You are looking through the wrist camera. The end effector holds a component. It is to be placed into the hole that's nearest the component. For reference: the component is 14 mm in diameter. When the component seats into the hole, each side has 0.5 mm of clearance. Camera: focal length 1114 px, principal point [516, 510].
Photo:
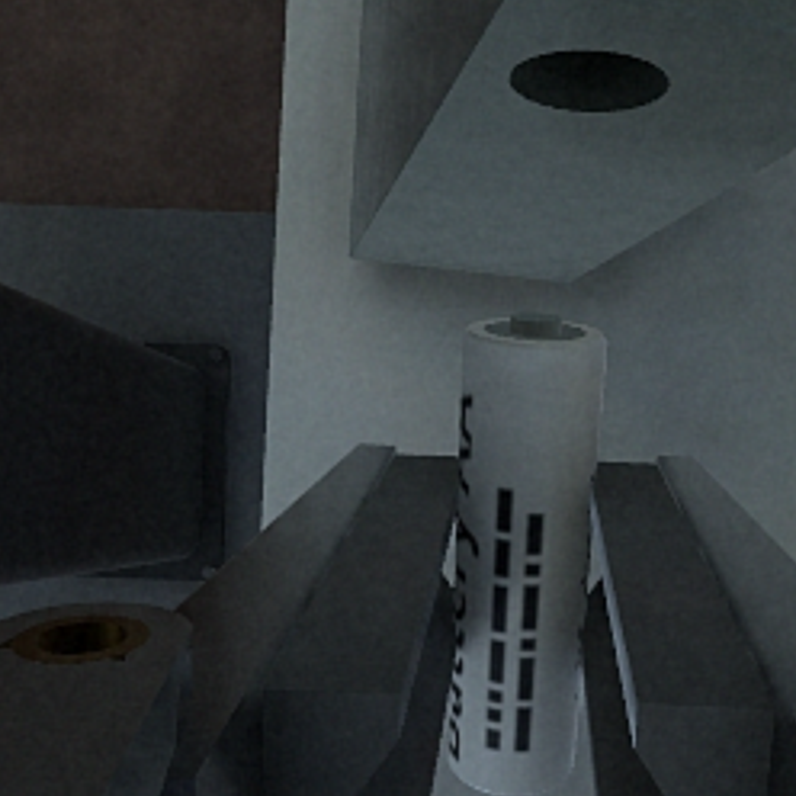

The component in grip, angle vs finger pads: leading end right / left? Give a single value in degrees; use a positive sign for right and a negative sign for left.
1
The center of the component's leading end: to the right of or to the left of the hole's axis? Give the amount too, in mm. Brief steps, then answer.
Leading end at [536, 317], hole at [588, 83]
Gap along the axis ≈ 21.7 mm
Pushed straight in, it lands at [548, 93]
Its miss has a component of 40.1 px left
Scale that way ≈ 10.49 px/mm
Offset = 40.1 / 10.49 = 3.8 mm
Answer: Left, 3.8 mm
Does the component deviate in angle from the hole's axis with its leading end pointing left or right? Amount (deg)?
Right, 1°
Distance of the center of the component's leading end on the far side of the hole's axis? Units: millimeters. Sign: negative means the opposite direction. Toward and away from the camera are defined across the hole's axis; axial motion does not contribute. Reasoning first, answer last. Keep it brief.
Leading end at [536, 317], hole at [588, 83]
Gap along the axis ≈ 21.7 mm
Pushed straight in, it lands at [548, 93]
Its miss has a component of 12.0 px to the far side
Scale that way ≈ 4.0 px/mm
Offset = 12.0 / 4.0 = 3.0 mm
Answer: 3.0
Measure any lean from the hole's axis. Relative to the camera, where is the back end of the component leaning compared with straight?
Away from the camera
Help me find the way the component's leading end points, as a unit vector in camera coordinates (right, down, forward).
[0.05, -0.94, -0.34]
